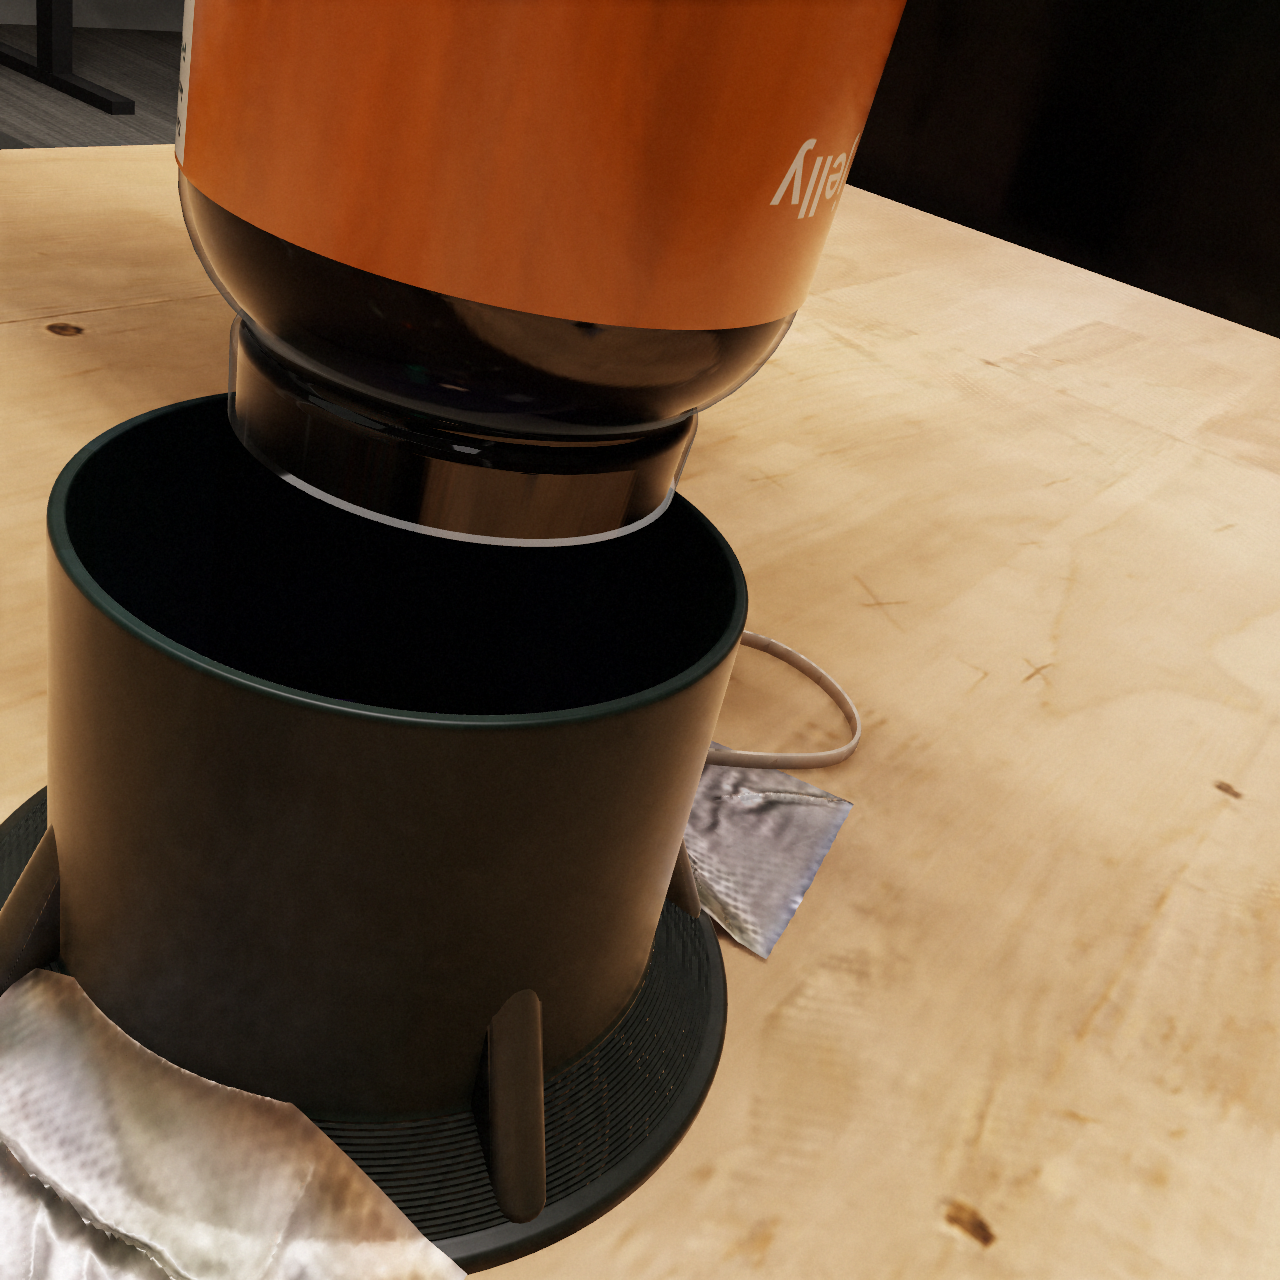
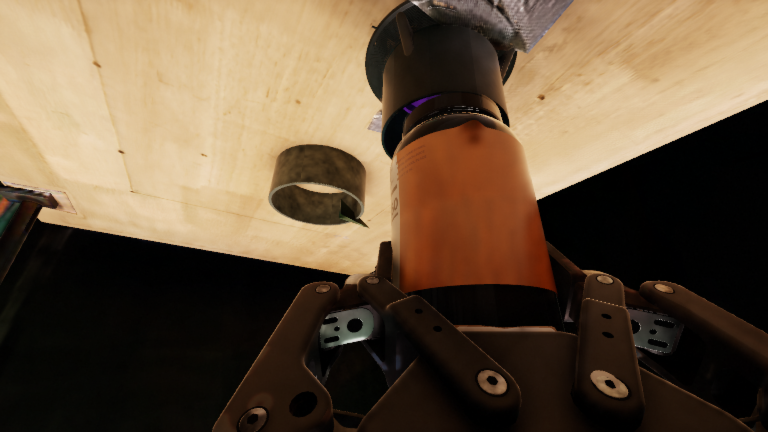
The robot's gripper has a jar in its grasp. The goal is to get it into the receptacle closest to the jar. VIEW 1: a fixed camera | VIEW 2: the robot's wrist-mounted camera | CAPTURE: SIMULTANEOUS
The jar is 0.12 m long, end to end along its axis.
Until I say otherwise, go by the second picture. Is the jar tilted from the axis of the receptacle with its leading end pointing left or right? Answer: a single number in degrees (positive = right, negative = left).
-1

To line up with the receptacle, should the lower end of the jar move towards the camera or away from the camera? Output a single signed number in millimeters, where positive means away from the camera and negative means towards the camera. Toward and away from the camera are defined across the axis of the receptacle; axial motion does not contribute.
16

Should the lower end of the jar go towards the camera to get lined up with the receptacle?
No

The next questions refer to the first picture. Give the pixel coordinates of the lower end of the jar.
(459, 436)

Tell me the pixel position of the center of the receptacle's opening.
(419, 523)

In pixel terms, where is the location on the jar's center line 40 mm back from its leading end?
(519, 108)

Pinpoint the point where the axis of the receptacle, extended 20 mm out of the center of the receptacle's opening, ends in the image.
(442, 361)

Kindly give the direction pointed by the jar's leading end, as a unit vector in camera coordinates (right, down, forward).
[-0.23, 0.84, 0.50]

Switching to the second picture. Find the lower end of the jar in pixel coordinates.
(449, 128)

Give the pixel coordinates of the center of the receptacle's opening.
(443, 140)

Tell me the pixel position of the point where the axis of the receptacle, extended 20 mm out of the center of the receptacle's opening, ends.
(445, 166)

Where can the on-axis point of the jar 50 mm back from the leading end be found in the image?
(458, 204)

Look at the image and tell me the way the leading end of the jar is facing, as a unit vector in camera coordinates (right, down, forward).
[0.01, -0.90, 0.43]

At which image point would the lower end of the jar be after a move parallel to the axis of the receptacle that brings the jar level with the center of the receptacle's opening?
(449, 122)

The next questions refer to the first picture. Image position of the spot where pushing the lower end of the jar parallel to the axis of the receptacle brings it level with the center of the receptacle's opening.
(454, 469)
